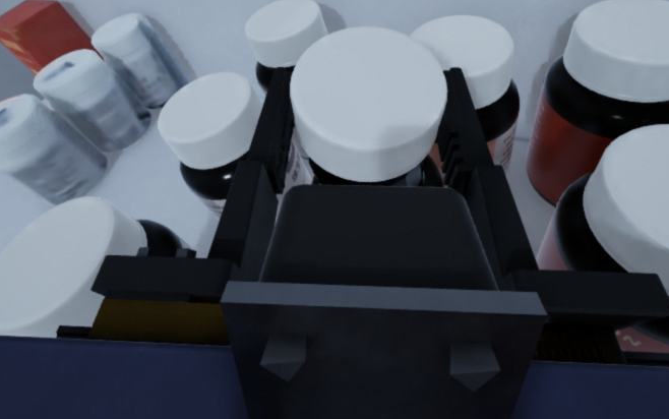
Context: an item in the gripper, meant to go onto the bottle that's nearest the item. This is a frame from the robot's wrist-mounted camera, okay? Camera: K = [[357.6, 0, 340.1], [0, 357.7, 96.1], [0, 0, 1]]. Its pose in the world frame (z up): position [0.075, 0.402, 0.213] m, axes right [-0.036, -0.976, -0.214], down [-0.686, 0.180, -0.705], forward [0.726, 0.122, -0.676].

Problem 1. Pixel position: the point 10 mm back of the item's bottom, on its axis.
(366, 97)

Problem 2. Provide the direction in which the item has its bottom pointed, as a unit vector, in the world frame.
[0.19, 0.18, -0.97]

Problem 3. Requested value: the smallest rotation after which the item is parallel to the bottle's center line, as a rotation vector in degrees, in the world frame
[-10, 11, 0]

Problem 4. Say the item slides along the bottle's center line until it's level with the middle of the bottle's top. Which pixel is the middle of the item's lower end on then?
(373, 146)

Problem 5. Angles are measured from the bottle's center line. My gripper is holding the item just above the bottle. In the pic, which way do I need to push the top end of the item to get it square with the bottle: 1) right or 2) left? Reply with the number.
2

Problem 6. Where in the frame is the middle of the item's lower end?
(365, 114)

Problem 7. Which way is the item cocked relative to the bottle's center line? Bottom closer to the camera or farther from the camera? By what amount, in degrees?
12° farther

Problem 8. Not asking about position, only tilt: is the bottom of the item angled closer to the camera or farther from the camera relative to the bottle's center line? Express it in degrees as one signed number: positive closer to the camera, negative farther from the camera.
-12

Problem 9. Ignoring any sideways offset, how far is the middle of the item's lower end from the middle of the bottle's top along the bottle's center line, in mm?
18 mm

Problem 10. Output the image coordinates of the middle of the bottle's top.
(362, 146)

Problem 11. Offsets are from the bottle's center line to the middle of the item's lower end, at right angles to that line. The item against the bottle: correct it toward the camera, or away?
away

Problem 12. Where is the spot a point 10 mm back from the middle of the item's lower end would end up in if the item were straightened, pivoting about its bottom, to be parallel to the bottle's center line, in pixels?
(360, 93)

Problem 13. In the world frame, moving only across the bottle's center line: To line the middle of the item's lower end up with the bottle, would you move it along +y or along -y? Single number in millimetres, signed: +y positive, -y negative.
4

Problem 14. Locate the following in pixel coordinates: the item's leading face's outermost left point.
(295, 127)
